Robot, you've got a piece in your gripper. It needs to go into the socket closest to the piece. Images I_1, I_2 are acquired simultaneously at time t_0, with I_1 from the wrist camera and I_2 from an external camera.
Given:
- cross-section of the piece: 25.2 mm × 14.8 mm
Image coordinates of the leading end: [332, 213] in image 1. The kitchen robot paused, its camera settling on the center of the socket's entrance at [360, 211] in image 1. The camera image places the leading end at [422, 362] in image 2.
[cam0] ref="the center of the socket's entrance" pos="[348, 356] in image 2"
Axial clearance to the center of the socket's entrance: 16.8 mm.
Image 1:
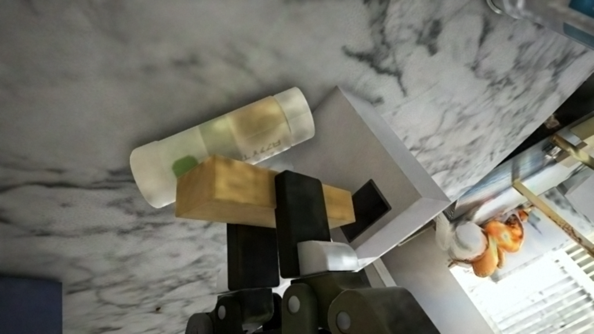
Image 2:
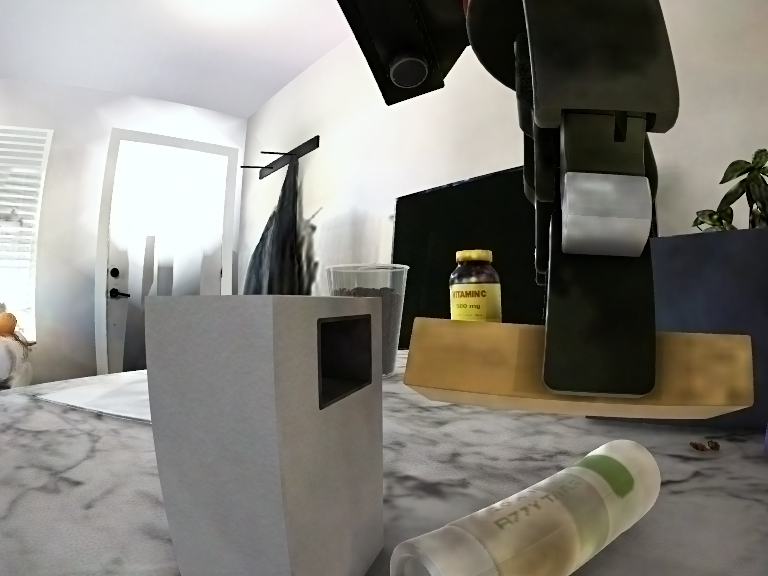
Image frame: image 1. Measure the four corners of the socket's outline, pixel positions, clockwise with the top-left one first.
[335, 213], [370, 181], [388, 208], [350, 240]
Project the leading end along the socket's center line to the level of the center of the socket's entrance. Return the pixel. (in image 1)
[352, 214]
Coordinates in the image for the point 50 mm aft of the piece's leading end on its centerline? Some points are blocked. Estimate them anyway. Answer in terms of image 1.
[251, 197]
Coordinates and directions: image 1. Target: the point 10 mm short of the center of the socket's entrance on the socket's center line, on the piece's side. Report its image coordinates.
[348, 210]
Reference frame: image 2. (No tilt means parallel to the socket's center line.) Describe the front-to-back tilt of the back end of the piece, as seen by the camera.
Leaning toward the camera
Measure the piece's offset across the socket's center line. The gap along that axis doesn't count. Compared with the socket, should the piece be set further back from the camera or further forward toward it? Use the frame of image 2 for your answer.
Further forward
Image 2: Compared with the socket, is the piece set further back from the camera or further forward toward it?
Further back
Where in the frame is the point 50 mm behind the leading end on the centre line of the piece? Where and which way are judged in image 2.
[636, 379]
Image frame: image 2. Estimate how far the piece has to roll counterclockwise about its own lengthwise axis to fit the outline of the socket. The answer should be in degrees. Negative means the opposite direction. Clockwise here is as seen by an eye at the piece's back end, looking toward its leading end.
21
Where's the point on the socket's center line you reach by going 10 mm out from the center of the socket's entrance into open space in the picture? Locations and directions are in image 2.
[388, 357]
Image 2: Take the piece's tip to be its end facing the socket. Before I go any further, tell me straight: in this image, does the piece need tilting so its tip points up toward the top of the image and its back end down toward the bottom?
No
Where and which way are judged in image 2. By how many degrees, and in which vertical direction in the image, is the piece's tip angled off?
4° up
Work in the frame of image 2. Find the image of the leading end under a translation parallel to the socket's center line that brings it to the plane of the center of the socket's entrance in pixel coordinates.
[356, 359]
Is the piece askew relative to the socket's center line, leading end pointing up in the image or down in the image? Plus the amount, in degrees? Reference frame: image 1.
down, 5°
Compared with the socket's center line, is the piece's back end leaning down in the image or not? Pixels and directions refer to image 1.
no
